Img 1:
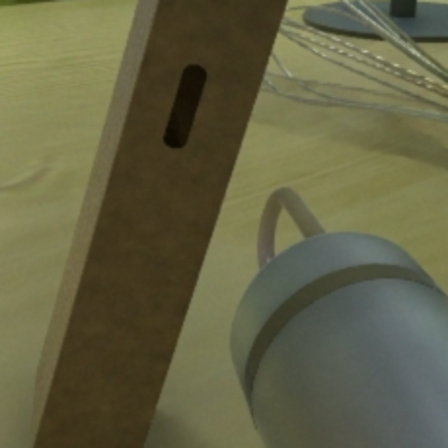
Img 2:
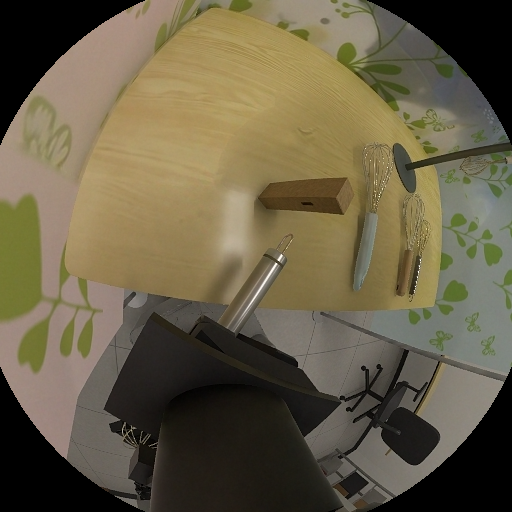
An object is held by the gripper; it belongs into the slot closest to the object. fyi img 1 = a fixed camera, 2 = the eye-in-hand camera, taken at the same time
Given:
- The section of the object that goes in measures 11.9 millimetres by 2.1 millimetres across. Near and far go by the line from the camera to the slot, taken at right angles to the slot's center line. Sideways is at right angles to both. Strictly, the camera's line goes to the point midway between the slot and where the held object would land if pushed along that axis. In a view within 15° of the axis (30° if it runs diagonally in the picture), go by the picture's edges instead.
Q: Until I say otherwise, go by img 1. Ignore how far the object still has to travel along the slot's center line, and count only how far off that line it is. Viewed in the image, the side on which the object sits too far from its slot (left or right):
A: Right

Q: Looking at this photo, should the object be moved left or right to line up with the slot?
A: It should be moved left.

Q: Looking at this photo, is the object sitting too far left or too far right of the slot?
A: It's sitting too far right.

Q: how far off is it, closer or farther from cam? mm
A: farther, 6.6 mm

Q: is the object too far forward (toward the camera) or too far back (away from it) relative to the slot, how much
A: too far back, 6.6 mm

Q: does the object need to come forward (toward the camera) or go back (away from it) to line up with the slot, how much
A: forward, 6.6 mm

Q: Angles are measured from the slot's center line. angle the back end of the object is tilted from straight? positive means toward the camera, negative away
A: -3°

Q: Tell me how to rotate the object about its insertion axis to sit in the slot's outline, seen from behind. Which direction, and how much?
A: Clockwise, 6 degrees
